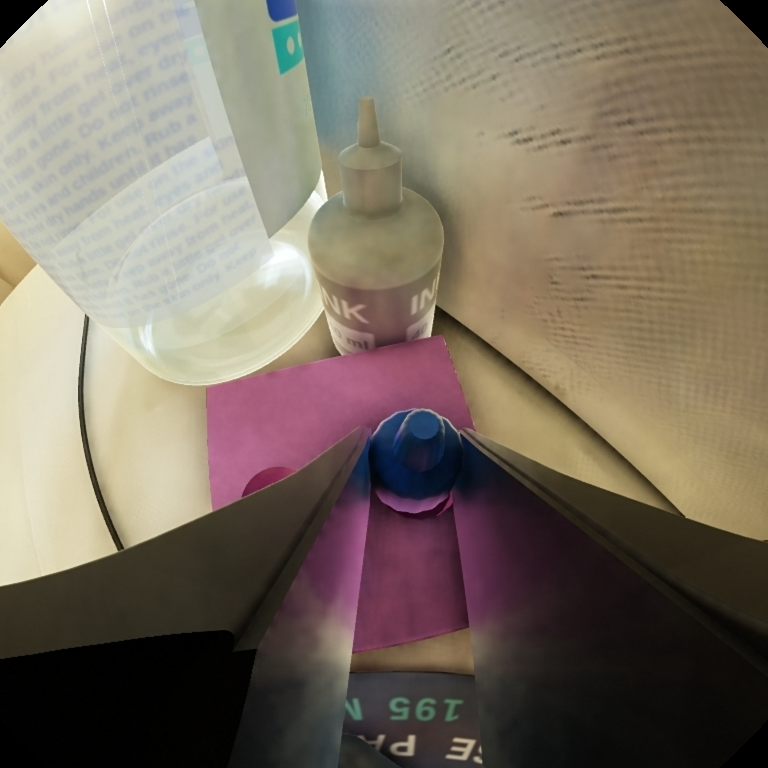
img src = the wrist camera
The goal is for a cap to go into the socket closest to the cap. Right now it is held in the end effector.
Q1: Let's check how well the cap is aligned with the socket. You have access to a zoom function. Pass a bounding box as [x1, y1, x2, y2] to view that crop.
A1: [330, 400, 510, 580]
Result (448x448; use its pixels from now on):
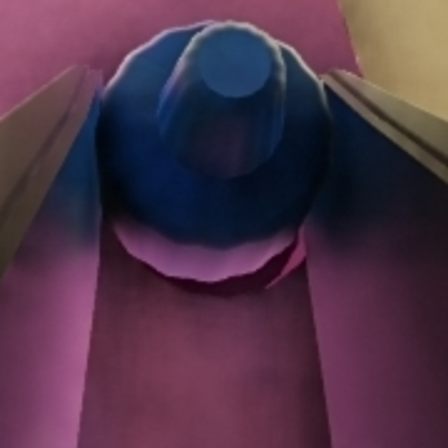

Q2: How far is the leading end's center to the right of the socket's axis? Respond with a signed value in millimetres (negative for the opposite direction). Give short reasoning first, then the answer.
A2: Leading end at x=205, y=172, socket at x=221, y=192
Gap along the axis ≈ 8.8 mm
Pushed straight in, it lands at x=201, y=189
Its miss has a component of 19.7 px to the left
Scale that way ≈ 9.98 px/mm
Offset = 19.7 / 9.98 = 2.0 mm
Final answer: -2.0

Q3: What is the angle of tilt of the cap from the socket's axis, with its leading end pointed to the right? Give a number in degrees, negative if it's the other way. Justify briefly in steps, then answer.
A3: Leading end at x=205, y=172
20 mm back along its center line: x=224, y=103
If it were straight, that would be at x=218, y=114
The difference has a component of 5.5 px to the right
At about 14.49 px/mm, that's 5.5 / 14.49 = 0.4 mm
Its top leans asin(0.4 / 20) = 1° that way, so its leading end points to the left
Final answer: -1

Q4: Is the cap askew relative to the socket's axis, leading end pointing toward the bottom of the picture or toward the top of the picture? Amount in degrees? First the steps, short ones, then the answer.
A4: Leading end at x=205, y=172
20 mm back along its center line: x=224, y=103
If it were straight, that would be at x=218, y=114
The difference has a component of 10.1 px toward the top of the picture
At about 13.94 px/mm, that's 10.1 / 13.94 = 0.7 mm
Its top leans asin(0.7 / 20) = 2° that way, so its leading end points toward the bottom of the picture
Final answer: down, 2°

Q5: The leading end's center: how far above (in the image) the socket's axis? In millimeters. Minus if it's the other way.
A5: 0.3

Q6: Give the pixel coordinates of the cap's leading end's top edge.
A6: x=202, y=68

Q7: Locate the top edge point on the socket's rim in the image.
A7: x=218, y=90

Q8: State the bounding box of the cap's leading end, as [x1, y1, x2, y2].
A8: [93, 68, 314, 282]

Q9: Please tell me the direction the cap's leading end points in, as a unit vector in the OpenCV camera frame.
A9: [0.01, 0.46, 0.89]

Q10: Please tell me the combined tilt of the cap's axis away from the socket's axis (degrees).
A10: 2°
